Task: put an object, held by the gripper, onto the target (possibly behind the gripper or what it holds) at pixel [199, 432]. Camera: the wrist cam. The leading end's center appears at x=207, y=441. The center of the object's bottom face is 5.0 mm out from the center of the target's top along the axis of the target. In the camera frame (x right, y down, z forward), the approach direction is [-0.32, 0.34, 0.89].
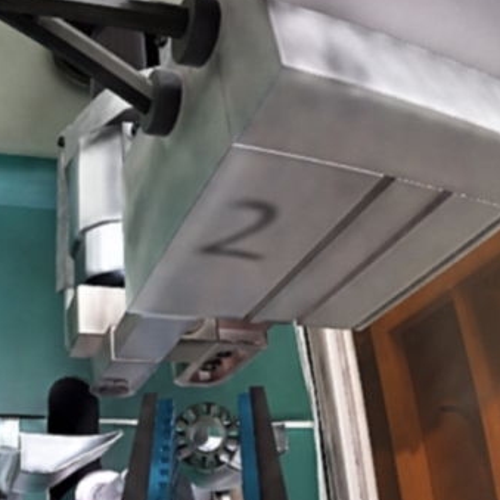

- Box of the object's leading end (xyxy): [175, 409, 239, 473]
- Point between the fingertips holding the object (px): x=205, y=419
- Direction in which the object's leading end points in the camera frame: [0.08, 0.25, 0.96]
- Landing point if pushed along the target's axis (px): x=201, y=445
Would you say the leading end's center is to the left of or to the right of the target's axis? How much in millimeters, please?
0.5 mm right
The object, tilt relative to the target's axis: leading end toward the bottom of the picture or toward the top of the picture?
Up
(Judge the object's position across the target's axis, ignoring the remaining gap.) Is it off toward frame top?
No
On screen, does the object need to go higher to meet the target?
Yes
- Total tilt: 24°
